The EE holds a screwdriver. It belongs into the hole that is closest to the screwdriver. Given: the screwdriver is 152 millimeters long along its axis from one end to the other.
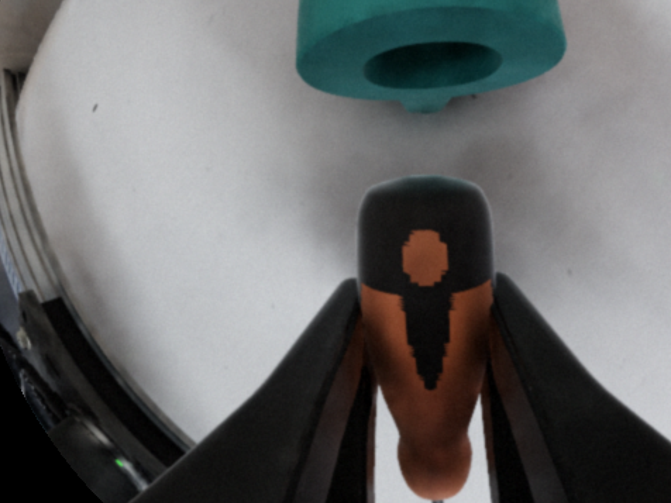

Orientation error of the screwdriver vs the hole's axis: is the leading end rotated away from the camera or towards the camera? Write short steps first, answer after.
If it were straight, the screwdriver would be seen about 90° from end-on
It's seen about 95° from end-on
Its tail end leans 95 - 90 = 5° away from the camera, so its leading end points towards the camera
Answer: towards
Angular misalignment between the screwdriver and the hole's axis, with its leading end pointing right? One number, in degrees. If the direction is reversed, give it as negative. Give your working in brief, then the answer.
Leading end at [423, 176]
50 mm back along its center line: [432, 409]
If it were straight, that would be at [446, 420]
The difference has a component of 14.2 px left
At about 4.81 px/mm, that's 14.2 / 4.81 = 3.0 mm
Its tail end leans asin(3.0 / 50) = 3° that way, so its leading end points right
Answer: 3
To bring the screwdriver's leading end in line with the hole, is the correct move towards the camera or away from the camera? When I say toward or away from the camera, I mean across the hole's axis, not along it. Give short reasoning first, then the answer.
Leading end at [423, 176], hole at [432, 69]
Gap along the axis ≈ 18.5 mm
Pushed straight in, it lands at [414, 66]
Its miss has a component of 5.0 px towards the camera
Scale that way ≈ 1.81 px/mm
Offset = 5.0 / 1.81 = 2.8 mm
Answer: away
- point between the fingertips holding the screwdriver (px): [428, 300]
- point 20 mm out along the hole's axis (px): [442, 183]
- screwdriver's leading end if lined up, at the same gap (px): [441, 174]
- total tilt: 6°
